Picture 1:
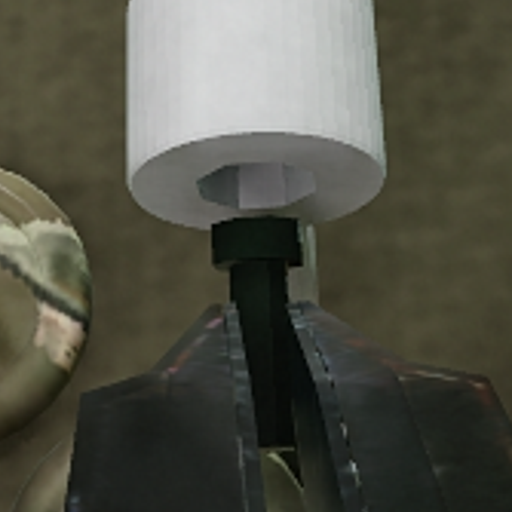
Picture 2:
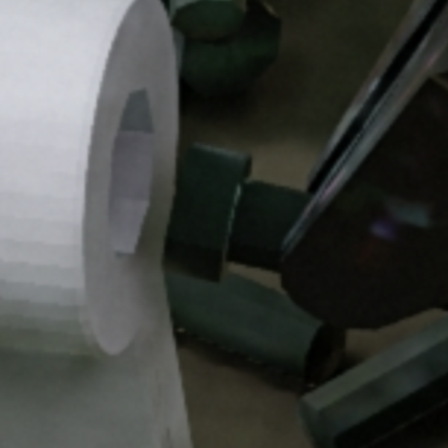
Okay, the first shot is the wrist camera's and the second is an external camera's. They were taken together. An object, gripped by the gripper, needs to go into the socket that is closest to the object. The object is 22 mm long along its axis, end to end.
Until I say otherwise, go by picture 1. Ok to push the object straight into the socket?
No. Tilt the object's rear end 10° toward the viewer, pivoting on its leading end. Shift the object 3 mm toward the viewer. Then push it straight in.
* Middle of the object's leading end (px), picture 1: [256, 225]
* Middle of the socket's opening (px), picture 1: [256, 186]
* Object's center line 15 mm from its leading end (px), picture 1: [264, 379]
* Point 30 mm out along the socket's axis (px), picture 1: [269, 497]
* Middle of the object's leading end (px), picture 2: [178, 206]
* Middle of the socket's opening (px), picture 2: [131, 173]
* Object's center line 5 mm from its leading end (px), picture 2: [250, 223]
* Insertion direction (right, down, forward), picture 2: [-0.97, -0.10, 0.24]
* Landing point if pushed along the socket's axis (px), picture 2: [134, 202]
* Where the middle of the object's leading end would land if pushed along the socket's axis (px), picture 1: [255, 196]
